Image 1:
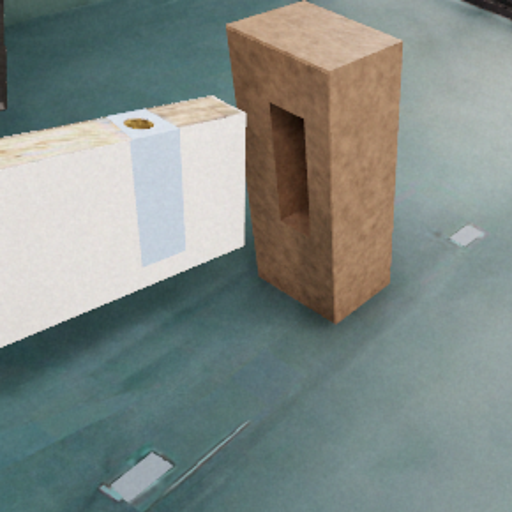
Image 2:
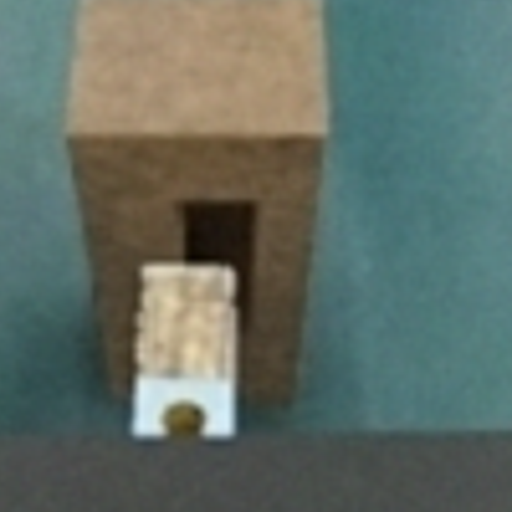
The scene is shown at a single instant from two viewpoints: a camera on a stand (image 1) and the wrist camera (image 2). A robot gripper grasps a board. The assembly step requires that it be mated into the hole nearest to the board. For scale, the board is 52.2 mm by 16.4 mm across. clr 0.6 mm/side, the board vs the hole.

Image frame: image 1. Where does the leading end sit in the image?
[229, 174]
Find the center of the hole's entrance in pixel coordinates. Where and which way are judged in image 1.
[291, 174]
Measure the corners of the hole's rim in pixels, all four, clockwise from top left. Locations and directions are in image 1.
[269, 101], [304, 119], [310, 238], [280, 220]
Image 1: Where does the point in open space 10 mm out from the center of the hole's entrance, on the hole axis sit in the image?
[272, 184]
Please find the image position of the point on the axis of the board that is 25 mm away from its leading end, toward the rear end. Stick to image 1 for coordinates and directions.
[169, 193]
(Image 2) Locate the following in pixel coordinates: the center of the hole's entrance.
[216, 270]
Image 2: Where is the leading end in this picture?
[189, 352]
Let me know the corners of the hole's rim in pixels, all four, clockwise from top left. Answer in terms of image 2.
[172, 200], [259, 201], [253, 330], [180, 329]
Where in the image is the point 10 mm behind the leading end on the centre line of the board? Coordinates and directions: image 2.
[188, 392]
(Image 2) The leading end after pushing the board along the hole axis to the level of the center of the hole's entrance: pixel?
[192, 249]
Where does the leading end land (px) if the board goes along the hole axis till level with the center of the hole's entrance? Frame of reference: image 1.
[280, 149]
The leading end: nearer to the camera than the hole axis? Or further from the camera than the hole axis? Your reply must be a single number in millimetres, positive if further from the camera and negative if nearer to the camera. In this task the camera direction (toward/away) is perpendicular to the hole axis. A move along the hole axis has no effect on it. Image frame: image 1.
-1.4
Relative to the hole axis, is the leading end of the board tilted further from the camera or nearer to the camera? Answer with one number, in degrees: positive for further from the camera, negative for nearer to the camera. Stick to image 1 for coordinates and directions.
+6
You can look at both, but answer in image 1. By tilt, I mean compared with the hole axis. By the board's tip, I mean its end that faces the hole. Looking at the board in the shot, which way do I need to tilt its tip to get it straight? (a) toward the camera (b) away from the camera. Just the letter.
a
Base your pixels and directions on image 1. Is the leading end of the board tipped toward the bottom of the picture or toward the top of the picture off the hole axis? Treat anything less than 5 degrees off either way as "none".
down
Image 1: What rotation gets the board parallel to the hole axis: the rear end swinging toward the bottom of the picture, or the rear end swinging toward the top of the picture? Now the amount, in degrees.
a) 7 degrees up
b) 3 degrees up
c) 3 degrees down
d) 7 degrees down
d
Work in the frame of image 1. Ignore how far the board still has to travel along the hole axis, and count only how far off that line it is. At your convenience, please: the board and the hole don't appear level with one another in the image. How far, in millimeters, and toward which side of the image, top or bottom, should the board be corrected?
Toward the bottom, 9.8 mm
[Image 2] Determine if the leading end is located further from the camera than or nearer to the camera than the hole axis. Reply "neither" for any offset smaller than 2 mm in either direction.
nearer
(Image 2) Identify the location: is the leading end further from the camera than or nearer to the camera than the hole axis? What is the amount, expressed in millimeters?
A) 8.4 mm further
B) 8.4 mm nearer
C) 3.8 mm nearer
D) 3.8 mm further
B
